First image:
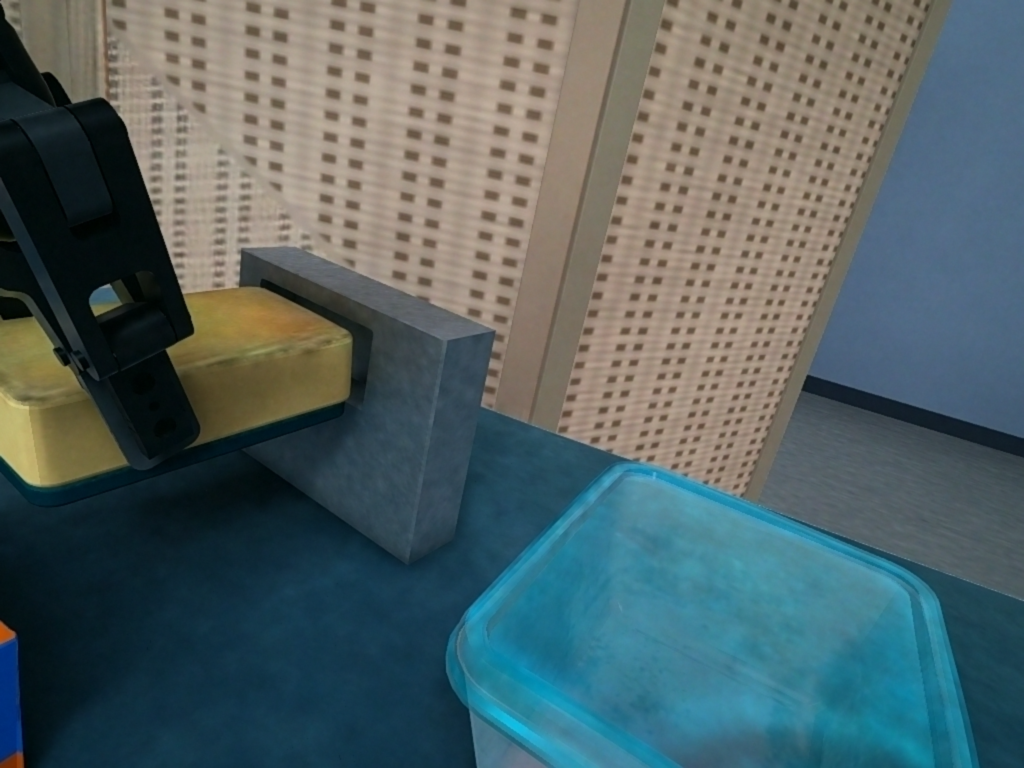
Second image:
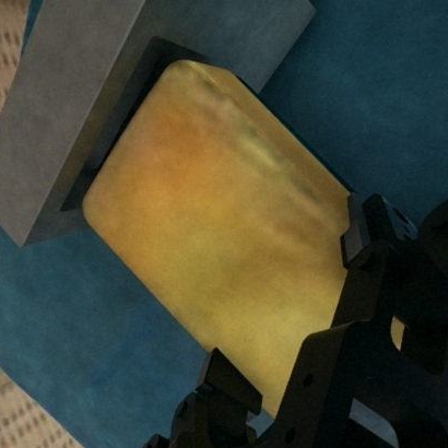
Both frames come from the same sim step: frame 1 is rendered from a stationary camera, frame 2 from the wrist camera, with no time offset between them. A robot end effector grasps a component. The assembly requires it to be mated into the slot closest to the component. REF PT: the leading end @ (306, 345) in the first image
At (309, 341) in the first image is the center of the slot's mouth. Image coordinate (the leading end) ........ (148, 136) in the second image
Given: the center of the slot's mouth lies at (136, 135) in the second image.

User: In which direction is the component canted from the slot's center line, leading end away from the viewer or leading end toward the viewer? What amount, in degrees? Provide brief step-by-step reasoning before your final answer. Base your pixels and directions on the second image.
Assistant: If it were straight, the component would be seen about 61° from end-on
It's seen about 66° from end-on
Its tail end leans 66 - 61 = 5° away from the viewer, so its leading end points toward the viewer
Answer: Toward, 5°

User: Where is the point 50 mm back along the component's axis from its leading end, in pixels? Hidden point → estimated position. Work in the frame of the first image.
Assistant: (185, 370)

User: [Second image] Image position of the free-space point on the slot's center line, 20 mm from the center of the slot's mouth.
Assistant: (173, 173)

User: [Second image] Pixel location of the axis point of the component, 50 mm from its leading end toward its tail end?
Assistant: (245, 237)

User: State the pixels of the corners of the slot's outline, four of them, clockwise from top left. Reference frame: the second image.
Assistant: (152, 34), (214, 57), (125, 199), (57, 213)

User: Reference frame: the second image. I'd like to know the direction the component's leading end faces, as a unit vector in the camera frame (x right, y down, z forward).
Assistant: [-0.69, -0.72, 0.04]

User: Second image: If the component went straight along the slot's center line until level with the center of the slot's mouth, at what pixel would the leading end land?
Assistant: (140, 127)

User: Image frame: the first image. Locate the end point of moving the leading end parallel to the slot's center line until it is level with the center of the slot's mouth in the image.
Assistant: (314, 343)
